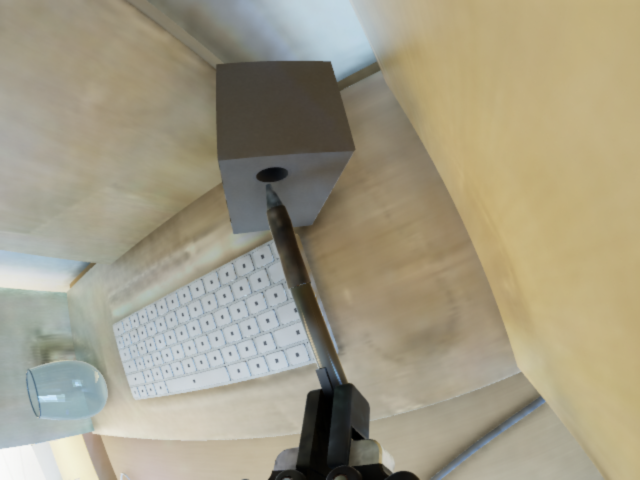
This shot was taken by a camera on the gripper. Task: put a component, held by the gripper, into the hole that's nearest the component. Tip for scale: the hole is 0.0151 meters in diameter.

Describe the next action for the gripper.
Swing the component's tail end 9° left, pivoting on its leading end. Shift the component 2.6 mm right and 5.4 mm towards the camera. Then slide it straight in.
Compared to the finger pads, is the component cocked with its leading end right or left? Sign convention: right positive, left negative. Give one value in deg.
0
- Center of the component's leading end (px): x=268, y=184
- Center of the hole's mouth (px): x=272, y=175
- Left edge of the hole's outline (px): x=256, y=177
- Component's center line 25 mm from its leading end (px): x=283, y=233
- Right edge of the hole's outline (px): x=288, y=172
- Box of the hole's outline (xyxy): [256, 167, 288, 182]
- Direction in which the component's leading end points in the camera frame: [-0.33, -0.93, 0.19]
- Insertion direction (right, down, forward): [-0.18, -0.96, 0.23]
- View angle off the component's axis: 66°
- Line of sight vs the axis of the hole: 64°
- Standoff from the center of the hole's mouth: 2.1 mm
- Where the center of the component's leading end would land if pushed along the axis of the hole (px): x=267, y=180
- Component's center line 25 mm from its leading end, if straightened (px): x=275, y=234
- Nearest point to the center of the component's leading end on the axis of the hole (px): x=272, y=179
